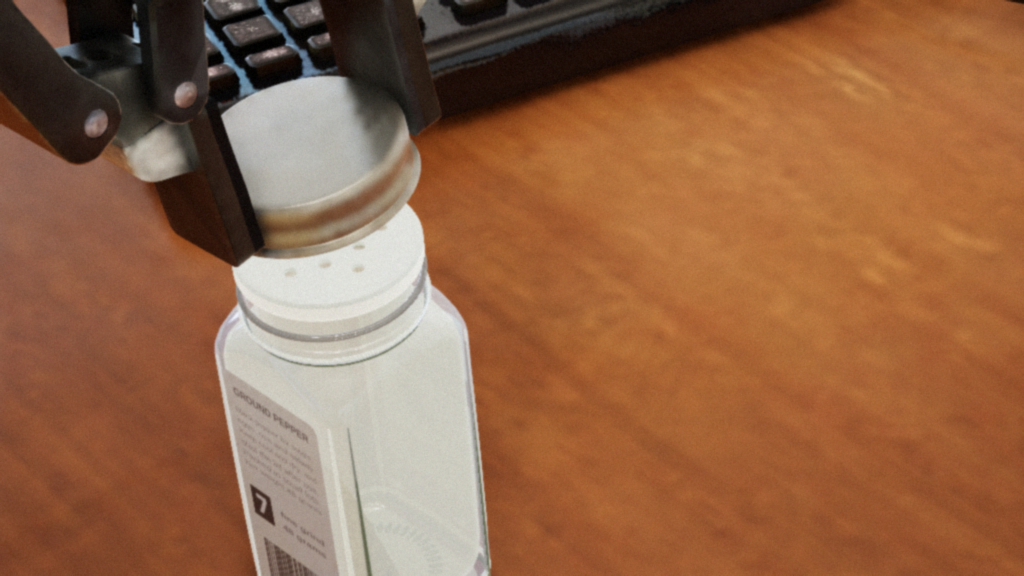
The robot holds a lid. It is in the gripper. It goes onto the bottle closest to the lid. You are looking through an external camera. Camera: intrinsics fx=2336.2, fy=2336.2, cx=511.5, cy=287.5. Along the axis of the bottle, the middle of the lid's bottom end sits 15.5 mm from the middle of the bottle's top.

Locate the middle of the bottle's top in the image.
[326, 240]
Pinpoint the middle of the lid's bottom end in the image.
[312, 186]
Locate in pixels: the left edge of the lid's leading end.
[202, 213]
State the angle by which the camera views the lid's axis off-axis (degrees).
53°
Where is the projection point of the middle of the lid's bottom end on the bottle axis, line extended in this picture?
[317, 181]
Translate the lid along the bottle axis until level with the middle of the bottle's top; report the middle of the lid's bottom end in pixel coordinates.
[320, 246]
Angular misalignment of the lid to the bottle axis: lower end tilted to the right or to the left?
Right
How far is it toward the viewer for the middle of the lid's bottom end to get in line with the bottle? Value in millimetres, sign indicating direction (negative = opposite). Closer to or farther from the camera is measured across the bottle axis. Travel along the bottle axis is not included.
-1.6
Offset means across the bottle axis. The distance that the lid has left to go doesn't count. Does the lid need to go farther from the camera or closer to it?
Farther from the camera, by 1.6 mm.
